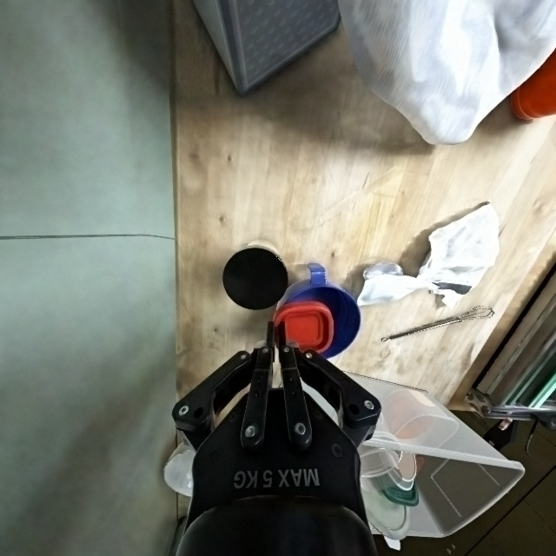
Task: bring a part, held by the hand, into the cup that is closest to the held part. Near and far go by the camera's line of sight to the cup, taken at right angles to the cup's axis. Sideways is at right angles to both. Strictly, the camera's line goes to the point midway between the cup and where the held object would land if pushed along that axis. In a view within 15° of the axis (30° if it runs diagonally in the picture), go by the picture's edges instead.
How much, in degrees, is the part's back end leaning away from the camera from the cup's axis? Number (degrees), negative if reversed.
+1
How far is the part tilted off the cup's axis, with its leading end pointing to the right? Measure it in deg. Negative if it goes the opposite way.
+4
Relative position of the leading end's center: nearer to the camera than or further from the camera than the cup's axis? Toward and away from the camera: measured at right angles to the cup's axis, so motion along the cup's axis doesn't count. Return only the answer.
Nearer
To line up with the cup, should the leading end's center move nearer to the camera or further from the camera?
Further
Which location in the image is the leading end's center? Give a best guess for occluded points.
(301, 328)
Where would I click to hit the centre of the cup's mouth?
(318, 326)
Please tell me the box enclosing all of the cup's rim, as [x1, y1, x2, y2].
[277, 287, 359, 359]
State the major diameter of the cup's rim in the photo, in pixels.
84 px
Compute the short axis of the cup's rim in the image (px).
70 px
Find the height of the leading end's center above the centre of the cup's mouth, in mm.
8.3 mm
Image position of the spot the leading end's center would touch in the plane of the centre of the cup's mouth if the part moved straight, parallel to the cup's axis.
(299, 324)
